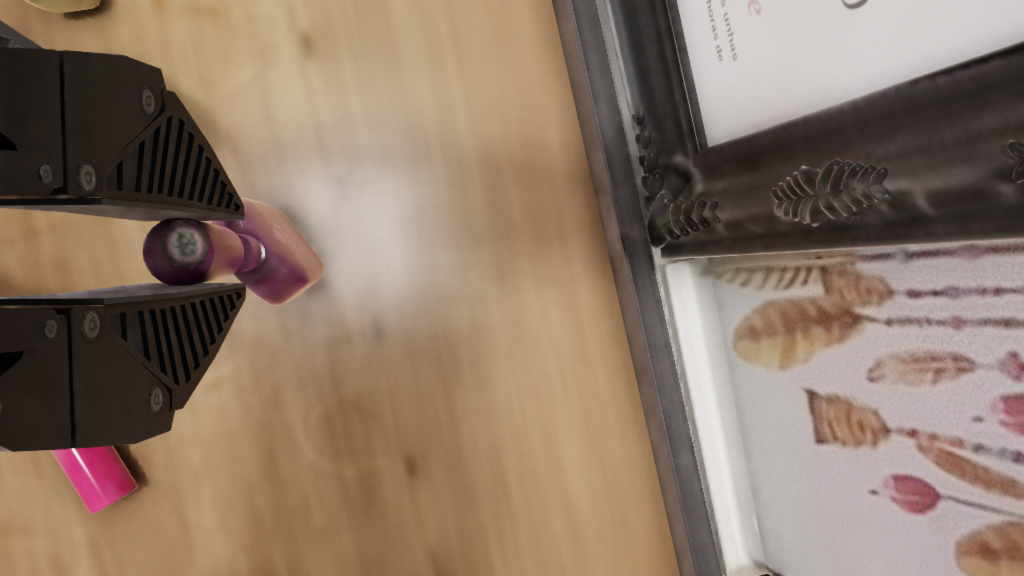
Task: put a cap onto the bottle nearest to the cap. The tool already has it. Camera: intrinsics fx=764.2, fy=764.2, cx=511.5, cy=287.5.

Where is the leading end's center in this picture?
[218, 252]
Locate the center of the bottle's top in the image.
[234, 253]
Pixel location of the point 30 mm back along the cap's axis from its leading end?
[178, 252]
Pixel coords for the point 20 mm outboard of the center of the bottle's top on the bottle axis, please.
[210, 254]
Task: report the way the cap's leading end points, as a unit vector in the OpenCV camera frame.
[-0.05, -0.04, 1.00]
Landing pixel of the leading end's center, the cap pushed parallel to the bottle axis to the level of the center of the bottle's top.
[227, 252]
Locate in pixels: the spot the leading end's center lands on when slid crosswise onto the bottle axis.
[224, 253]
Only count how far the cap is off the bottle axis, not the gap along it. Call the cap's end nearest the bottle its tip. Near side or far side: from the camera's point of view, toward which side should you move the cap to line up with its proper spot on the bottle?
Near side
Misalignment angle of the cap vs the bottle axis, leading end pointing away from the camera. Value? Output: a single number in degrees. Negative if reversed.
1
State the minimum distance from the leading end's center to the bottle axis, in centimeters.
0.2 cm
